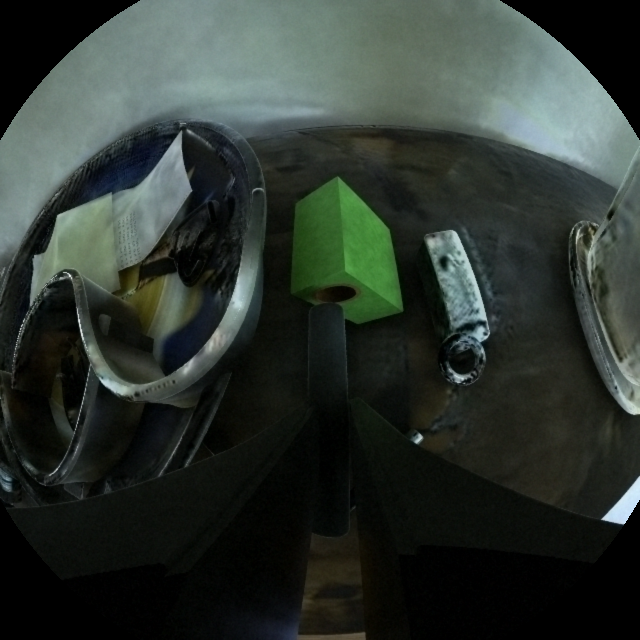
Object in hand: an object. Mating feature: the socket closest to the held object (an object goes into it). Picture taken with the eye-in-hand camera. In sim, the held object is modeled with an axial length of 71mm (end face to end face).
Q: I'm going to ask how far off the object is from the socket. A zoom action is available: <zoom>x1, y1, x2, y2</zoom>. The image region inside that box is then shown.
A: <zoom>220, 200, 460, 440</zoom>
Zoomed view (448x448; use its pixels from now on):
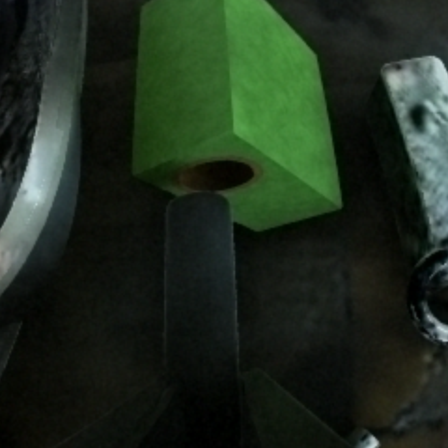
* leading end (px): (198, 199)
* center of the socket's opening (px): (216, 176)
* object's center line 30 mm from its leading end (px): (201, 379)
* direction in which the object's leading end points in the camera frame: [-0.01, -0.94, 0.35]
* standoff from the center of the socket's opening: 6 mm
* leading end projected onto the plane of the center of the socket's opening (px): (197, 169)
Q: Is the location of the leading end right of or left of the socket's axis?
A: left
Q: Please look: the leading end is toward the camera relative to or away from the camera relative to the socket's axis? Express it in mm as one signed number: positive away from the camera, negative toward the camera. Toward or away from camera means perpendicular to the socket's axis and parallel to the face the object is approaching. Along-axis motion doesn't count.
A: -3
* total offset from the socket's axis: 5 mm
